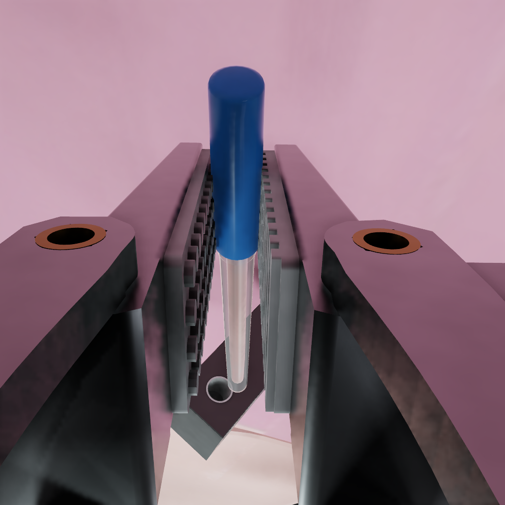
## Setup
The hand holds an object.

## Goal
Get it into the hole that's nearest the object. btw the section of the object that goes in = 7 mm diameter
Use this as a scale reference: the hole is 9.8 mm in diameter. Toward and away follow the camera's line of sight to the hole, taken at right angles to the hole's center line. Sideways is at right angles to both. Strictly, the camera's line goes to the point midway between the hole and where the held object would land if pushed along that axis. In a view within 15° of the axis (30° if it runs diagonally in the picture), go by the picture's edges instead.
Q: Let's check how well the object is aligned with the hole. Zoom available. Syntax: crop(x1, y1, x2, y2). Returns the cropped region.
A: crop(150, 330, 290, 470)
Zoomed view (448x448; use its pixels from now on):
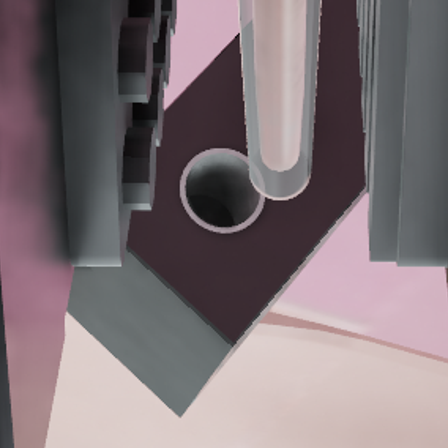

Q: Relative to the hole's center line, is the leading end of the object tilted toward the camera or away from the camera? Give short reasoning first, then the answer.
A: Leading end at (280, 173)
30 mm back along its center line: (279, 56)
If it were straight, that would be at (351, 60)
The difference has a component of 30.5 px toward the camera
At about 9.42 px/mm, that's 30.5 / 9.42 = 3.2 mm
Its rear end leans asin(3.2 / 30) = 6° that way, so its leading end points away from the camera
Final answer: Away

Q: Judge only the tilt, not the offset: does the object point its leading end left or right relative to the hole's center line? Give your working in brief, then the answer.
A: Leading end at (280, 173)
30 mm back along its center line: (279, 56)
If it were straight, that would be at (351, 60)
The difference has a component of 63.2 px left
At about 10.59 px/mm, that's 63.2 / 10.59 = 6.0 mm
Its rear end leans asin(6.0 / 30) = 12° that way, so its leading end points right
Final answer: Right

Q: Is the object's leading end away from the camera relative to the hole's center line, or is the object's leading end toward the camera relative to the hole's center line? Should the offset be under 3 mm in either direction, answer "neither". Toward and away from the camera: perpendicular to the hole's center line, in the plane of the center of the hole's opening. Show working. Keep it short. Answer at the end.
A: Leading end at (280, 173), hole at (222, 189)
Gap along the axis ≈ 32.1 mm
Pushed straight in, it lands at (222, 265)
Its miss has a component of 64.0 px toward the camera
Scale that way ≈ 7.6 px/mm
Offset = 64.0 / 7.6 = 8.4 mm
Final answer: Toward

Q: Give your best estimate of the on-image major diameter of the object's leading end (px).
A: 62 px

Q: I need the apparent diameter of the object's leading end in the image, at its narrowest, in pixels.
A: 59 px

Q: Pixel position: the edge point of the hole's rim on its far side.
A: (241, 159)

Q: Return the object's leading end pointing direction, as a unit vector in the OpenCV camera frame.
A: [-0.02, 0.58, 0.81]
